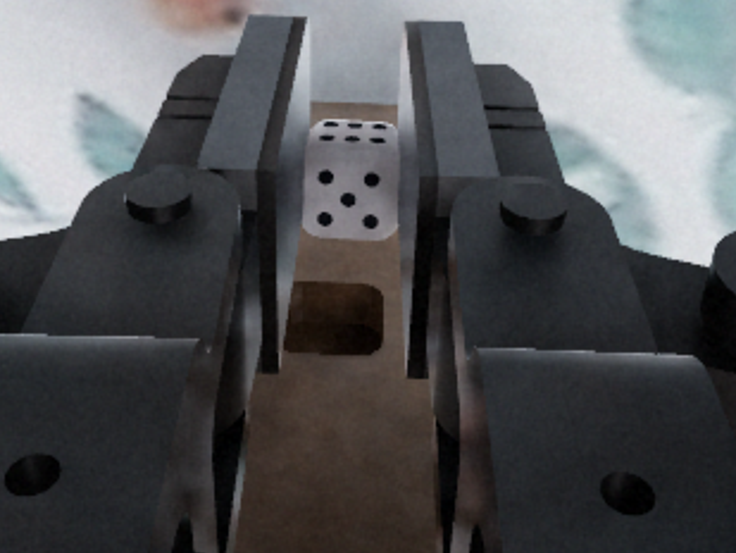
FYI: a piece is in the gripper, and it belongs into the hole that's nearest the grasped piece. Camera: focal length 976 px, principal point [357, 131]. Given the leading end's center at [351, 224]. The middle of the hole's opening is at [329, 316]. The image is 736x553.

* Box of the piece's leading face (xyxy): [299, 201, 399, 248]
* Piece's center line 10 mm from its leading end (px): [353, 149]
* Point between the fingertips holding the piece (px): [352, 120]
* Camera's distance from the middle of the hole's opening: 13.0 cm
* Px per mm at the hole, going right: 7.6
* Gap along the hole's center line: 14.8 mm
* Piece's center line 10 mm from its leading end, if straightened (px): [353, 154]
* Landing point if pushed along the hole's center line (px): [348, 316]
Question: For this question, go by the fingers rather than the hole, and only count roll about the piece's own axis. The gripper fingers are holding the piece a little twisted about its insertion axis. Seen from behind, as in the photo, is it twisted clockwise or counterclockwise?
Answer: Clockwise
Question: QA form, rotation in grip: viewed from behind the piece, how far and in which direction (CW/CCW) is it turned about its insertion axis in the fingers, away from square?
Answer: 4° CW
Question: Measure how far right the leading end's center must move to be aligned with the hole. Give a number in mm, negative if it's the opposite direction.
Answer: -2.5
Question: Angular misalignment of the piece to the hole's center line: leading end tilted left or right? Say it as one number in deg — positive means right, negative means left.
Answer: 0
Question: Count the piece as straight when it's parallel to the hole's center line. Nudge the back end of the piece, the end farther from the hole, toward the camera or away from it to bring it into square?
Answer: Toward the camera
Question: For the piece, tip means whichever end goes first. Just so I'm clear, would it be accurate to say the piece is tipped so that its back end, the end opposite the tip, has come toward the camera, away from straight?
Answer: No
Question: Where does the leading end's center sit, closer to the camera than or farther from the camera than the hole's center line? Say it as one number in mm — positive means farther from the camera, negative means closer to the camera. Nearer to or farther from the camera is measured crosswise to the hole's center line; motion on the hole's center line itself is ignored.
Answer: 0.1
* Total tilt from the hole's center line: 9°
